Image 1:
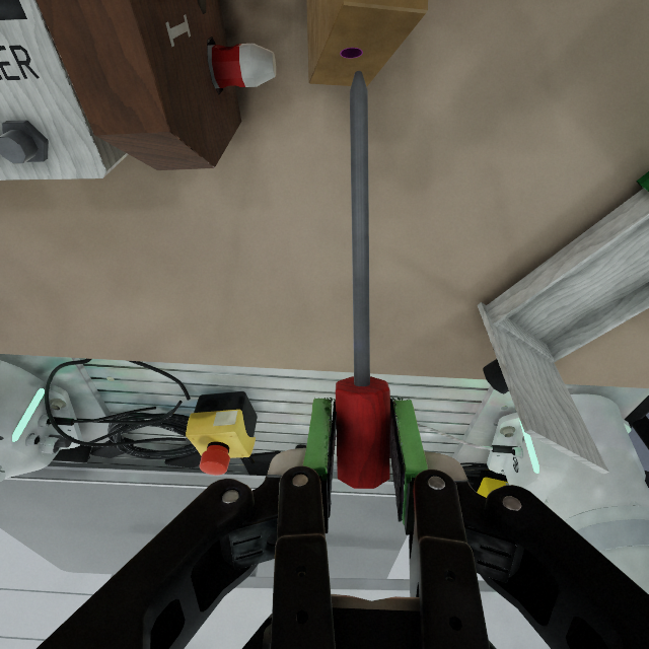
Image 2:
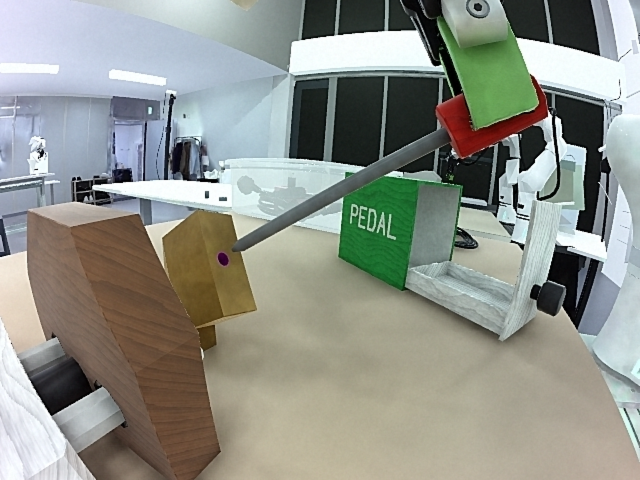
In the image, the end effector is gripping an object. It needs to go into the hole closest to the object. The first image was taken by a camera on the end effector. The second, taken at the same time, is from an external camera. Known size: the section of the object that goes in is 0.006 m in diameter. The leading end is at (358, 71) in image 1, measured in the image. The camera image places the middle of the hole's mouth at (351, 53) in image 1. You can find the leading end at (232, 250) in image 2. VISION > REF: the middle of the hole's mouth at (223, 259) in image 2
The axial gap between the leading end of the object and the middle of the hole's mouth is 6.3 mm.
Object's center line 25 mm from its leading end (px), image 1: (359, 153)
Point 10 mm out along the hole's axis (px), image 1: (351, 86)
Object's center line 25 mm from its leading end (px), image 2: (270, 228)
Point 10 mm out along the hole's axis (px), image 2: (236, 251)
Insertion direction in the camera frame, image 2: [-0.82, 0.38, 0.43]
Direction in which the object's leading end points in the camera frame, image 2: [-0.81, 0.40, 0.42]
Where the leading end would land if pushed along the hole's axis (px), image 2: (224, 254)
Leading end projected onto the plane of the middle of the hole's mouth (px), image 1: (358, 50)

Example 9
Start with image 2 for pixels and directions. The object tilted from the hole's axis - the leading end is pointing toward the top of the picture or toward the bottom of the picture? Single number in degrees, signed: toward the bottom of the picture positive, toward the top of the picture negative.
0.9

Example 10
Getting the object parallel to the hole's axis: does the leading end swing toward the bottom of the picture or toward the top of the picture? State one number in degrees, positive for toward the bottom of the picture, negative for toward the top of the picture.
-0.9

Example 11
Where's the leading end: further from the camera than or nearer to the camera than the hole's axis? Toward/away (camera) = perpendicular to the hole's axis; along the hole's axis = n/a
Further

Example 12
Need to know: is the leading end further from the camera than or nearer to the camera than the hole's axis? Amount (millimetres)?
Further, 2.4 mm

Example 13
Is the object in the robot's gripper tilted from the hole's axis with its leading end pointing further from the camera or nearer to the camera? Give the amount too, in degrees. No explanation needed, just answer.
Nearer, 0.7 degrees
